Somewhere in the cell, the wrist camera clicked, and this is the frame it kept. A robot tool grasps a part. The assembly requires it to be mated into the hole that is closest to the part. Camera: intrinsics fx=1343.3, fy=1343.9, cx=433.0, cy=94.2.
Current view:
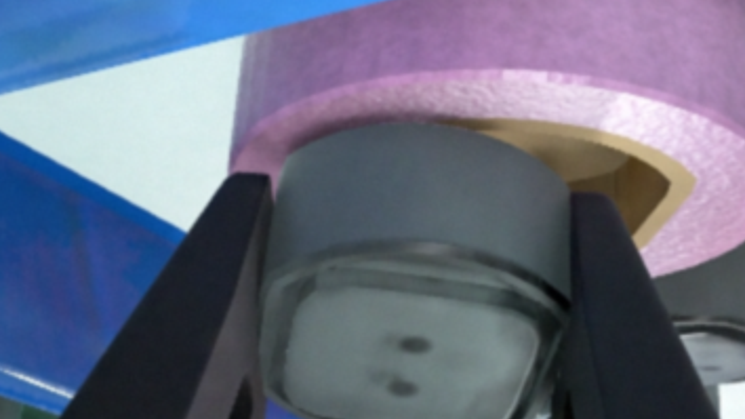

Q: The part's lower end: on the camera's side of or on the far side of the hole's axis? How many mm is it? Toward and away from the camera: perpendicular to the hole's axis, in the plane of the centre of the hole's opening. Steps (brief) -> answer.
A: Leading end at (418, 225), hole at (501, 203)
Gap along the axis ≈ 4.8 mm
Pushed straight in, it lands at (421, 172)
Its miss has a component of 27.6 px towards the camera
Scale that way ≈ 4.45 px/mm
Offset = 27.6 / 4.45 = 6.2 mm
So: Camera's side, 6.2 mm

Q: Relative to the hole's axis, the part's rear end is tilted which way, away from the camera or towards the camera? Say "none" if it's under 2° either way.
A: Towards
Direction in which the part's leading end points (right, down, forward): [0.05, -0.72, 0.69]
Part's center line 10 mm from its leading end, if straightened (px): (412, 341)
